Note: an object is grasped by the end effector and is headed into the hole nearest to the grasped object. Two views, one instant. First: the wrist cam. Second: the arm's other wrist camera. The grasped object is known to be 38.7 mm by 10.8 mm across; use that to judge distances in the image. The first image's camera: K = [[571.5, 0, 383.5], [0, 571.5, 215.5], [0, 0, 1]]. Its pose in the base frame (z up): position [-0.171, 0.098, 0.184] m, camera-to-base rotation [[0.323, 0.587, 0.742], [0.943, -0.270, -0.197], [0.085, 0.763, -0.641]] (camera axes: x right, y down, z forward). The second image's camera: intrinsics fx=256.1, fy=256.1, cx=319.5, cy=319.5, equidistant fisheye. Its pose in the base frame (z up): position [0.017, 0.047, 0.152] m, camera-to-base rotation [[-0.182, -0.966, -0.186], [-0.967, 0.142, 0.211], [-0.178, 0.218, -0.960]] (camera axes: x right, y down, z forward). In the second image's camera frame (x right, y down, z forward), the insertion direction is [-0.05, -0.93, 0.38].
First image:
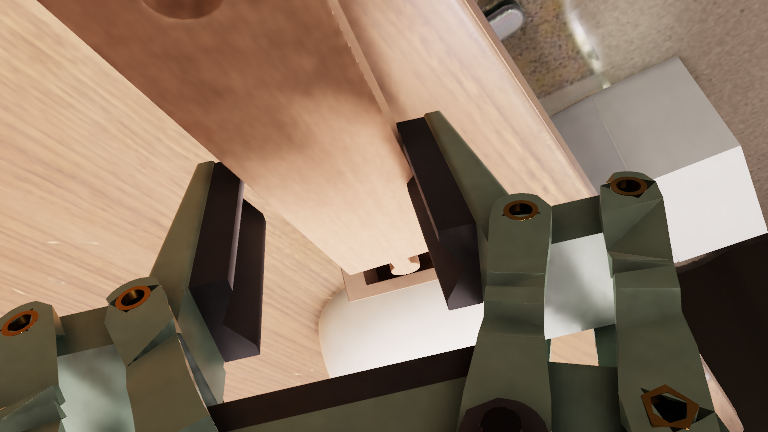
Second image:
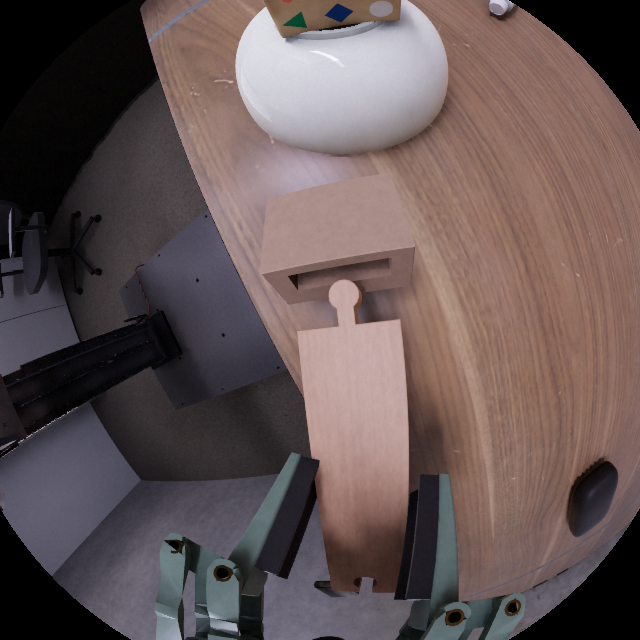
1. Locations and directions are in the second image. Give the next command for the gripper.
Swing the object's tail end 18.2° nearer to the camera, pivoting on its leading end. Roll it 2.3° clockwise, as seen from its tail end. Shift the object 0.9 mm to the left and 1.3 mm further from the camera. Then push it straight in.
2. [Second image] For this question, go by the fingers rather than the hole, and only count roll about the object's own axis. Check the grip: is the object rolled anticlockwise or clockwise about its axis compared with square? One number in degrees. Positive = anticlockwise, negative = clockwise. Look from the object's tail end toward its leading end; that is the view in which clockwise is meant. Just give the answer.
0.1
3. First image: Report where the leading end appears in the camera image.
(406, 261)
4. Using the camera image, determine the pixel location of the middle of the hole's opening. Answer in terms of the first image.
(409, 257)
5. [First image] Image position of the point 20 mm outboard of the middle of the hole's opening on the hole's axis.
(400, 257)
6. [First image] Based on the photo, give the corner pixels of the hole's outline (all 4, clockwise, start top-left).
(358, 254), (454, 228), (462, 260), (366, 285)
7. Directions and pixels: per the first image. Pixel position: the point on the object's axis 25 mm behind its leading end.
(390, 240)
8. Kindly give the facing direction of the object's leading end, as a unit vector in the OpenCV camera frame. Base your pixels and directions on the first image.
[0.26, 0.37, 0.89]
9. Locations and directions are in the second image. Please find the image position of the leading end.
(344, 282)
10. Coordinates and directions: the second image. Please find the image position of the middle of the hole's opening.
(341, 274)
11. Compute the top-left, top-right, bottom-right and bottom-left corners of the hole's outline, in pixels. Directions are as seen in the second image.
(287, 275), (391, 257), (391, 275), (297, 290)
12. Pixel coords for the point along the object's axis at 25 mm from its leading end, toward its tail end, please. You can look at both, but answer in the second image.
(351, 346)
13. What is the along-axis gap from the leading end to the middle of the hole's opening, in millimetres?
4.3
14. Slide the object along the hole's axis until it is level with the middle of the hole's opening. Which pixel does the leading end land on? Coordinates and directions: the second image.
(343, 272)
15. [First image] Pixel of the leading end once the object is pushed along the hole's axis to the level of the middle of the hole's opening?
(408, 261)
